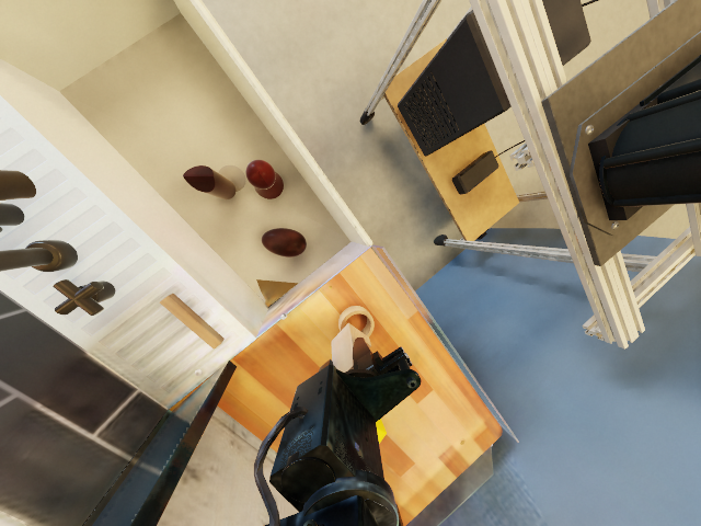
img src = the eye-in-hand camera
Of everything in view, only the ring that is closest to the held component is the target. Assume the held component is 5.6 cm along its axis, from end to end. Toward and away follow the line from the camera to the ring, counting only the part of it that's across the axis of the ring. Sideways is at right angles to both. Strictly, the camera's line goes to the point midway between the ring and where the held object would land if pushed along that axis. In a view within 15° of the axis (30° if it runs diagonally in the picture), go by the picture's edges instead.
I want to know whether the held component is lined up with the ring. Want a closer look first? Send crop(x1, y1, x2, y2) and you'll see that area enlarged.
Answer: crop(280, 280, 390, 390)
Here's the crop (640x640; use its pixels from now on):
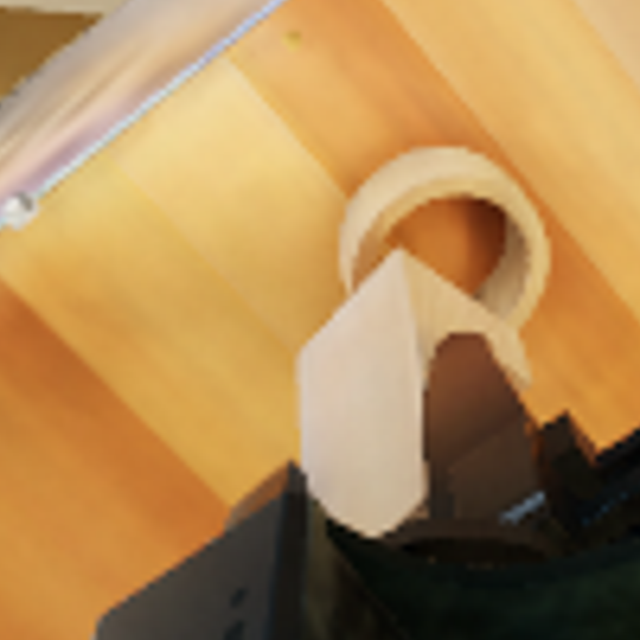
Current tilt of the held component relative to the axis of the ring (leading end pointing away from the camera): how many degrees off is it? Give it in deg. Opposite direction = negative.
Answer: -4
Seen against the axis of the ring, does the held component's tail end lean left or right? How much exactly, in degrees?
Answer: 9° left
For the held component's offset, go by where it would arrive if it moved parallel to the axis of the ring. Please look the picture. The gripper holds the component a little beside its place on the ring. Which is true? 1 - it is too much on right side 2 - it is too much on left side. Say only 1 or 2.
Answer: 2
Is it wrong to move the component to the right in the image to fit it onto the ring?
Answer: No
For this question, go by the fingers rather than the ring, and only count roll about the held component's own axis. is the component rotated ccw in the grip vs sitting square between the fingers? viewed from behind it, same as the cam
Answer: yes
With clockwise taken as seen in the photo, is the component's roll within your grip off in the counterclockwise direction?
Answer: Yes
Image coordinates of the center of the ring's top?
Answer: x=452, y=271
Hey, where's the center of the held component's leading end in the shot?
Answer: x=408, y=342
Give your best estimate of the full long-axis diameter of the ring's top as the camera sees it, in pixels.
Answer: 207
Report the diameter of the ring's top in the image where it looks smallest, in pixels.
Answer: 182
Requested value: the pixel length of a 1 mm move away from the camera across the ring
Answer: 4.6
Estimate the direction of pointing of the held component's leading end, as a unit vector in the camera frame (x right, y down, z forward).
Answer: [-0.11, -0.29, 0.95]
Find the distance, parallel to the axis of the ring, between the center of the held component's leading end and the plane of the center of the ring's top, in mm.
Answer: 14.4 mm
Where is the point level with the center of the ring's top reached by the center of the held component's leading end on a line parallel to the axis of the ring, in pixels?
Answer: x=392, y=303
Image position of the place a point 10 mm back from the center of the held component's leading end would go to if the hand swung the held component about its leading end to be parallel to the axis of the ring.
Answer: x=421, y=371
